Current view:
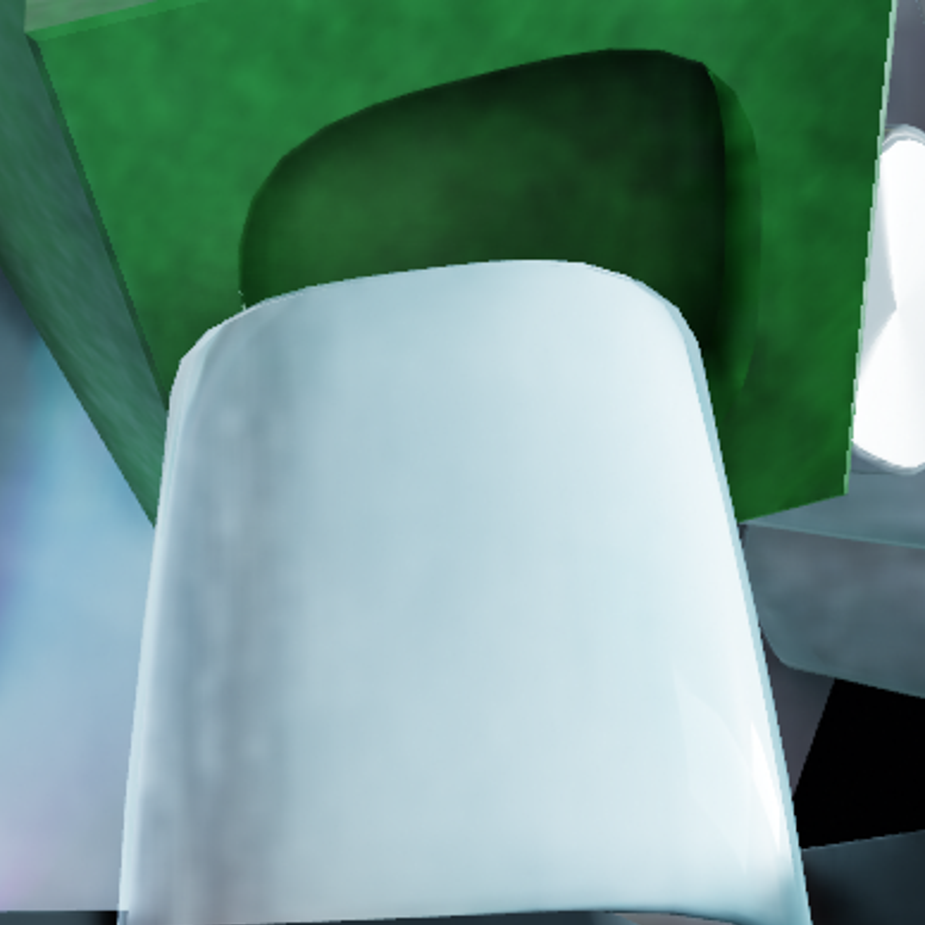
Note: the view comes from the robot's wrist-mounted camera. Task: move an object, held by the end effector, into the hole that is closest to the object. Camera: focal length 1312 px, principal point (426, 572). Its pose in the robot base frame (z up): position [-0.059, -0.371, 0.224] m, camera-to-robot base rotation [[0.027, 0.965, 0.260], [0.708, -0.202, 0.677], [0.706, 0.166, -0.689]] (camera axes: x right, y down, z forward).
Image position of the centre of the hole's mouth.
(513, 322)
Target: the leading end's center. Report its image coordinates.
(447, 457)
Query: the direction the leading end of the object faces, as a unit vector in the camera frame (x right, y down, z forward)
[-0.03, -0.79, 0.62]
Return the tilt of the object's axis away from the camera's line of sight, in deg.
47°
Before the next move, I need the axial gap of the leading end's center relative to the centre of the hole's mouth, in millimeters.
9.7 mm
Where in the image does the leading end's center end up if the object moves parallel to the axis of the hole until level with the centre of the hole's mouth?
(433, 419)
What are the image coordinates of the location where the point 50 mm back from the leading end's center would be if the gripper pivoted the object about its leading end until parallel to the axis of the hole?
(535, 705)
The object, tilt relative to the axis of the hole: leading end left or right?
right
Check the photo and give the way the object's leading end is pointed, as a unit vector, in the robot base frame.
[-0.60, 0.56, -0.57]
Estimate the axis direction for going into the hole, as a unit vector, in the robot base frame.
[-0.47, 0.47, -0.75]
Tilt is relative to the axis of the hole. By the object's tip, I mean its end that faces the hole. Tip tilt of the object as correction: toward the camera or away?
As correction, the tip should be tilted 5° away from the camera.
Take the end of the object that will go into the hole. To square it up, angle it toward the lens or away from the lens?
Away from the lens
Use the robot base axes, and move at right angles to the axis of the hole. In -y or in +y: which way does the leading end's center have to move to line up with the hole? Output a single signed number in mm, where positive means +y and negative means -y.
4.8
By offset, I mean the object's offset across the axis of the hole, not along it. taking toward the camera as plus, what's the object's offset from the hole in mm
-11.1 mm
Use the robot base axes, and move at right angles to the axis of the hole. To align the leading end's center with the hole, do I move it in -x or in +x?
-x
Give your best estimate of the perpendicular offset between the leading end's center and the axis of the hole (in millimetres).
20.1 mm
